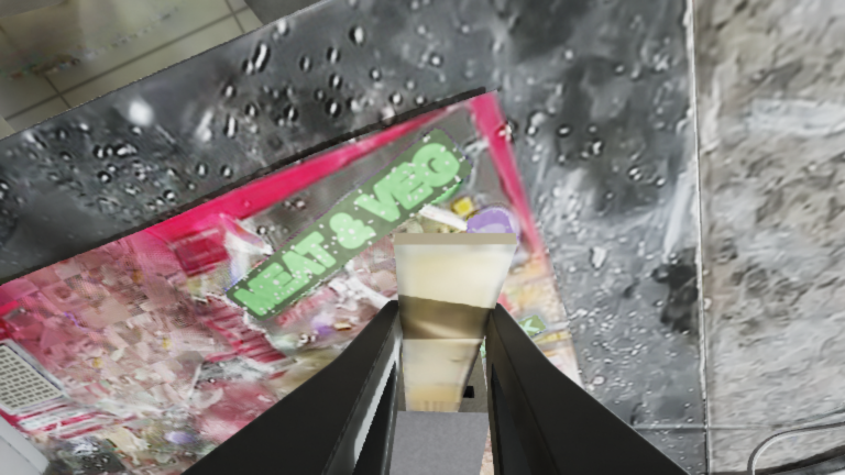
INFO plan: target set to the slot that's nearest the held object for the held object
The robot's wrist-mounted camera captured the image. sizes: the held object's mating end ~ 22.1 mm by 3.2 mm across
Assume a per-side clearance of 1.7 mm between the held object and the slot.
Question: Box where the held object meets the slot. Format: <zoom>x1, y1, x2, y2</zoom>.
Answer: <zoom>300, 195, 580, 475</zoom>
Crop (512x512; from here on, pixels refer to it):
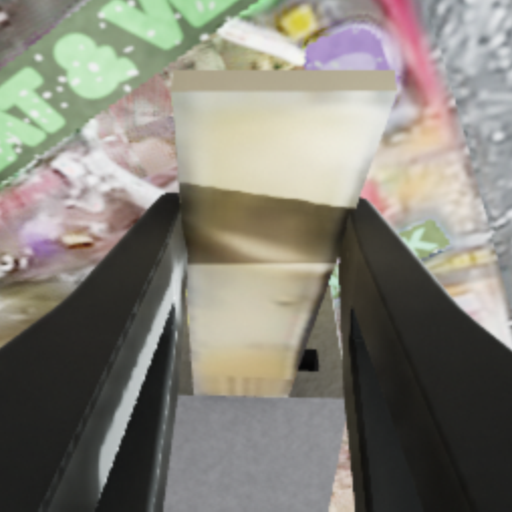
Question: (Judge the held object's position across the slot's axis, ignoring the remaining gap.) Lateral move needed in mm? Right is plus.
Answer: 5 mm
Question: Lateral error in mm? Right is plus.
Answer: -5 mm
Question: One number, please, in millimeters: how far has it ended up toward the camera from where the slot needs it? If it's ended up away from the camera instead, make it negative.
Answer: +11 mm
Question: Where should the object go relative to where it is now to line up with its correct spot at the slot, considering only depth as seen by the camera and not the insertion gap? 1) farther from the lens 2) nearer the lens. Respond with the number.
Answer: 1
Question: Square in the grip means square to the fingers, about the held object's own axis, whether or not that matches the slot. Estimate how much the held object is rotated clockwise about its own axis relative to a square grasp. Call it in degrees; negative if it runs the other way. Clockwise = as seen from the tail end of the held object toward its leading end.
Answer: -0.8
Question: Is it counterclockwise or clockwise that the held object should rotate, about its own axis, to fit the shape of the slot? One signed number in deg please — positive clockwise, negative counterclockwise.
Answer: -1.2
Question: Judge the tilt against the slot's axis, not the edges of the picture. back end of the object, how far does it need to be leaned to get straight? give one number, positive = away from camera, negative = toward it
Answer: +24.8°
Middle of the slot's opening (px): (266, 358)
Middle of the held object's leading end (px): (241, 390)
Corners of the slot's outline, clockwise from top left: (213, 346), (316, 349), (319, 371), (213, 368)
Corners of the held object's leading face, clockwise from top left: (194, 381), (288, 384), (288, 398), (193, 395)
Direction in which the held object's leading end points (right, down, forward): [-0.01, 0.56, 0.83]
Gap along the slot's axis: 2 mm
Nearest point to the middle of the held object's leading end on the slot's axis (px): (266, 354)
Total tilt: 24.8 deg
